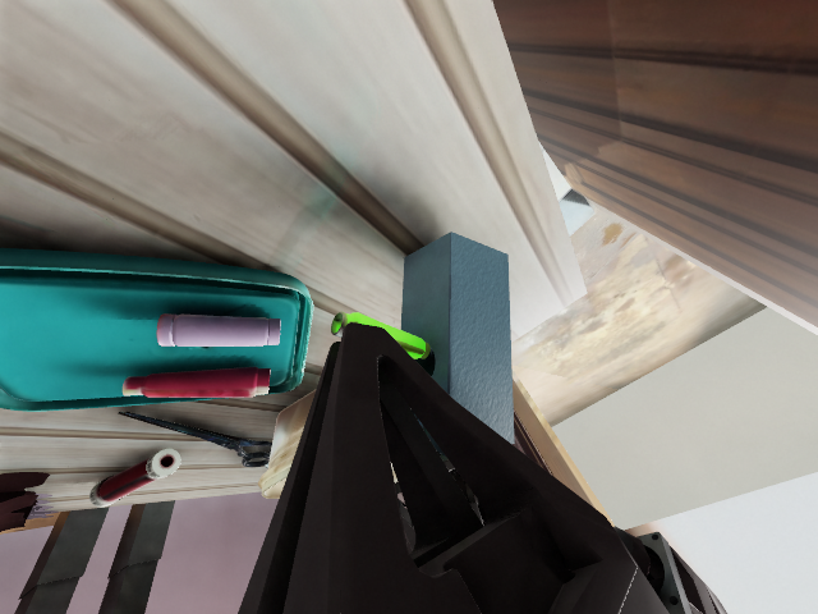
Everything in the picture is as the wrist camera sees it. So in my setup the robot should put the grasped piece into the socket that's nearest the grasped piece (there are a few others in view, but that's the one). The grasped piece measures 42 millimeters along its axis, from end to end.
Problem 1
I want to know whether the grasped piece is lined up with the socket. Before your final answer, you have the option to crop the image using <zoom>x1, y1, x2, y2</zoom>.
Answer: <zoom>350, 290, 480, 420</zoom>
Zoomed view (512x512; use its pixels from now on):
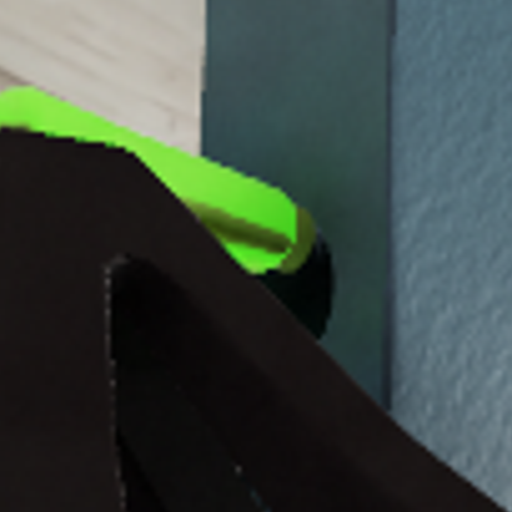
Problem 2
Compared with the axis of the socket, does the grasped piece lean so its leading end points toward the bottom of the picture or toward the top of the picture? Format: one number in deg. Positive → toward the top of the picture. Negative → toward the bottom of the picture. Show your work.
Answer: Leading end at (292, 239)
10 mm back along its center line: (225, 217)
If it were straight, that would be at (215, 234)
The difference has a component of 16.7 px toward the top of the picture
At about 9.77 px/mm, that's 16.7 / 9.77 = 1.7 mm
Its back end leans asin(1.7 / 10) = 10° that way, so its leading end points toward the bottom of the picture
Answer: -10
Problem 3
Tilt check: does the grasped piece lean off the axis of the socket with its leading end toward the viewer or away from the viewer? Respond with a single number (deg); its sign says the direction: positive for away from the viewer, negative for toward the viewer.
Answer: 8
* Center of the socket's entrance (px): (291, 284)
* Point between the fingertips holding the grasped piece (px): (28, 182)
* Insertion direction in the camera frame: [0.84, 0.14, 0.53]
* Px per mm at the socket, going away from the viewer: 5.4
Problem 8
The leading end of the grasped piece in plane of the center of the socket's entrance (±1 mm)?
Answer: Yes
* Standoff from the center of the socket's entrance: 0.9 mm
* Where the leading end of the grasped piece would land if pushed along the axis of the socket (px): (298, 239)
